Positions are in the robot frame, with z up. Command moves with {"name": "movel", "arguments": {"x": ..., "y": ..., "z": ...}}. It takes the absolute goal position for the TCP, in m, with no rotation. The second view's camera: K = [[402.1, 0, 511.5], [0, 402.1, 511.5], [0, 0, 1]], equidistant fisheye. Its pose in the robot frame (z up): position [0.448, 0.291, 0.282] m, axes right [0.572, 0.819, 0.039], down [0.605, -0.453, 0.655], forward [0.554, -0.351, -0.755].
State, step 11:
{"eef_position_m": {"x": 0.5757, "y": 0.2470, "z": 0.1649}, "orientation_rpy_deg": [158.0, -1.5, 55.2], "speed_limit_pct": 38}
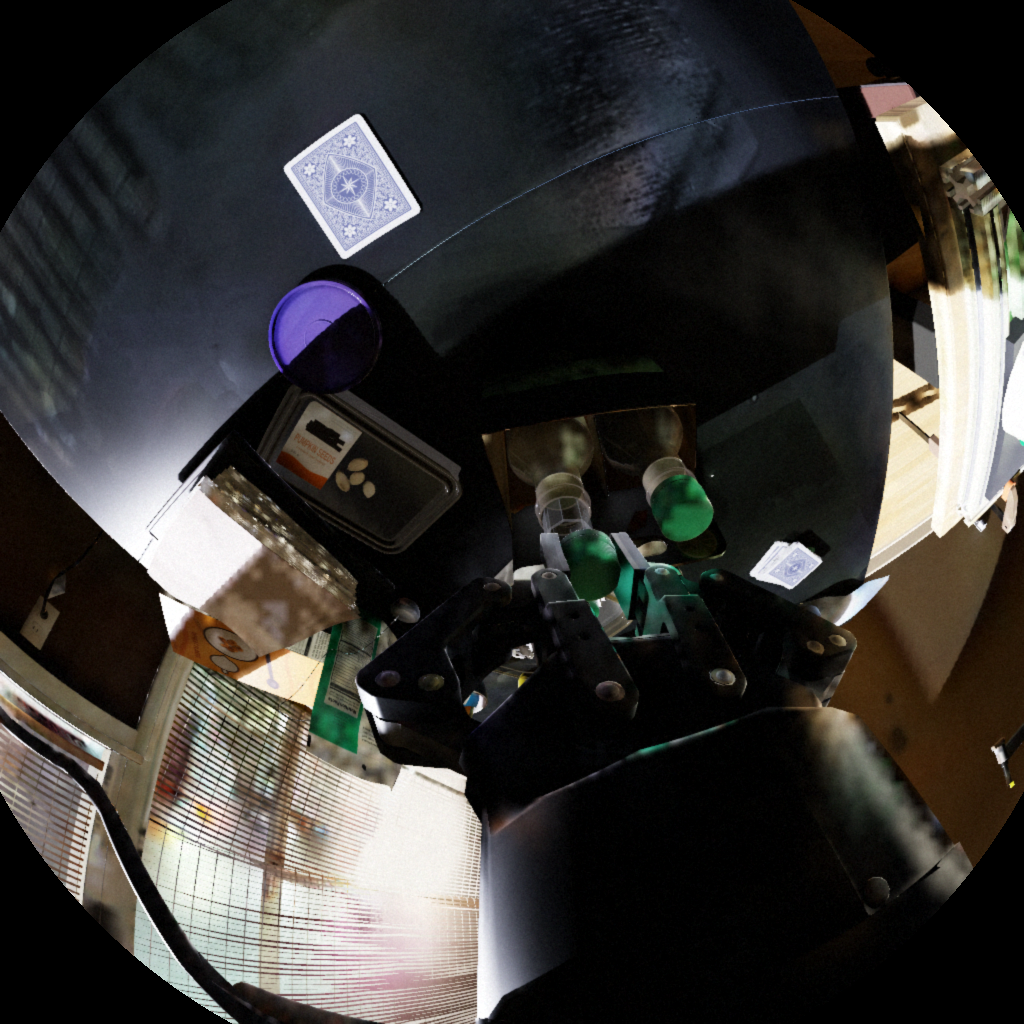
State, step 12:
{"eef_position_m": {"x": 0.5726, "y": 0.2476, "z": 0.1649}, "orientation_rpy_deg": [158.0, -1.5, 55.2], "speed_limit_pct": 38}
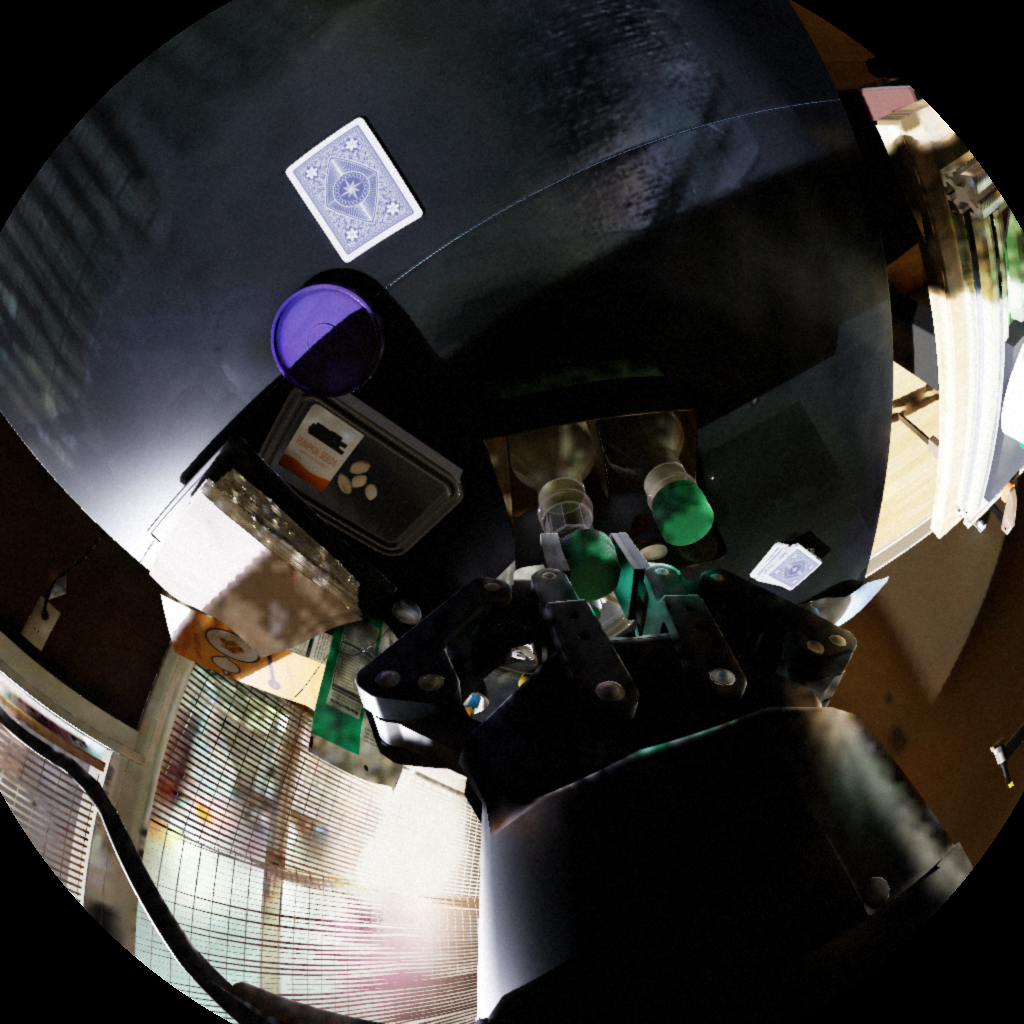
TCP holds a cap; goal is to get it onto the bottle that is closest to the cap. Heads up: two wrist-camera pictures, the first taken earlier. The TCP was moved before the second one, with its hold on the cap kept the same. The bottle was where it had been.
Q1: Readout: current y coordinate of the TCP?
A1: 0.2476
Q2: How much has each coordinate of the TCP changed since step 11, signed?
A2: {"x": -0.0031, "y": 0.0006, "z": 0.0000}
